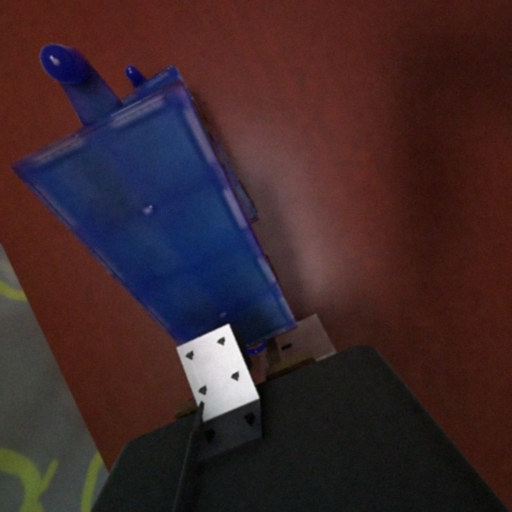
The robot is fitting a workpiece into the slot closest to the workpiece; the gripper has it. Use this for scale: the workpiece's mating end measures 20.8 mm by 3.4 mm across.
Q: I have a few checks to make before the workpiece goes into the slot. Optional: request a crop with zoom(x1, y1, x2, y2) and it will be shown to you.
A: zoom(170, 270, 330, 430)
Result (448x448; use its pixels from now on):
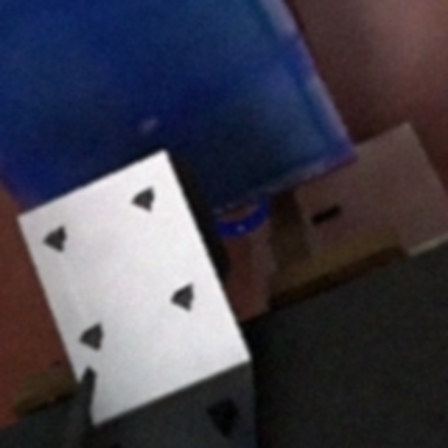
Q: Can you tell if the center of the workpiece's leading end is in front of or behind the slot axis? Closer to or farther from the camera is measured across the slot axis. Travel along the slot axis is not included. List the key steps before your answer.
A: Leading end at (247, 230), slot at (305, 224)
Gap along the axis ≈ 17.2 mm
Pushed straight in, it lands at (276, 273)
Its miss has a component of 22.6 px toward the viewer
Scale that way ≈ 2.29 px/mm
Offset = 22.6 / 2.29 = 9.9 mm
Final answer: In front
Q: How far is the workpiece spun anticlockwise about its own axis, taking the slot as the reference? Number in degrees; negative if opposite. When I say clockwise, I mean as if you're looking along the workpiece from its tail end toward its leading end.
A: +1
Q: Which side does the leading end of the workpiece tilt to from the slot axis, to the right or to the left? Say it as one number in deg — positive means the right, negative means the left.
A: 0
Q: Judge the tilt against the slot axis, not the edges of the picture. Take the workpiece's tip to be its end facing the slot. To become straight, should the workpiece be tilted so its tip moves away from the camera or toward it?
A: It should be tilted so its tip moves toward the camera.
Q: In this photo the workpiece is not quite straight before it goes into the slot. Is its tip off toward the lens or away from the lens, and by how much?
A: Away from the lens, 15°
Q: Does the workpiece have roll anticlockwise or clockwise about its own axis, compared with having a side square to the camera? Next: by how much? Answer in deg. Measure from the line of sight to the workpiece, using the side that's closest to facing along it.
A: Clockwise, 19°
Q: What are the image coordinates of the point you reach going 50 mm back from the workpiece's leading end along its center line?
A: (169, 114)
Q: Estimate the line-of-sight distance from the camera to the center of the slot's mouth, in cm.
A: 23.3 cm
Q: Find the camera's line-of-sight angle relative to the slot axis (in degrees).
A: 52°
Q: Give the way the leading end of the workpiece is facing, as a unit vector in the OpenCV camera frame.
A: [0.37, 0.75, 0.55]
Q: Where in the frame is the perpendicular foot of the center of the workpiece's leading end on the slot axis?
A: (278, 182)
